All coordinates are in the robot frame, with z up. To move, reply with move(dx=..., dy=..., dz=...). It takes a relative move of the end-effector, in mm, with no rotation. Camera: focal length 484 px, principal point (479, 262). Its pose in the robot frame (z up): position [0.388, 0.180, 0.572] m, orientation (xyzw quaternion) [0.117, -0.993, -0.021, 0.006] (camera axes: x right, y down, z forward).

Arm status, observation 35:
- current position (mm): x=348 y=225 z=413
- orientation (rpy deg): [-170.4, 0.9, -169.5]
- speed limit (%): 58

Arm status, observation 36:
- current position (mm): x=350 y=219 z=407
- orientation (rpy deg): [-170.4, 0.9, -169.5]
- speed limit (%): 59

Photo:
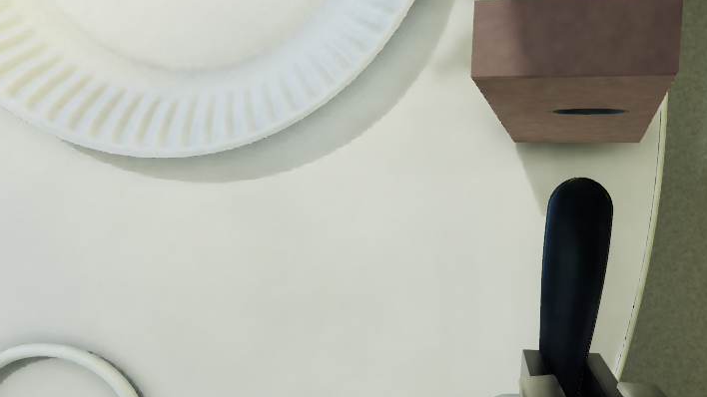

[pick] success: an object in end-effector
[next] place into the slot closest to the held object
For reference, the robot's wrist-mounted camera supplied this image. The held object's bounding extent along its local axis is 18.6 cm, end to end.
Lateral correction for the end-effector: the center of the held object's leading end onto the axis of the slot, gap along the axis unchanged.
move(dx=-3, dy=0, dz=-10)
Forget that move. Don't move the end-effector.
move(dx=0, dy=0, dz=0)
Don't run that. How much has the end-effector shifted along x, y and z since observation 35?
x=2 y=-6 z=-6
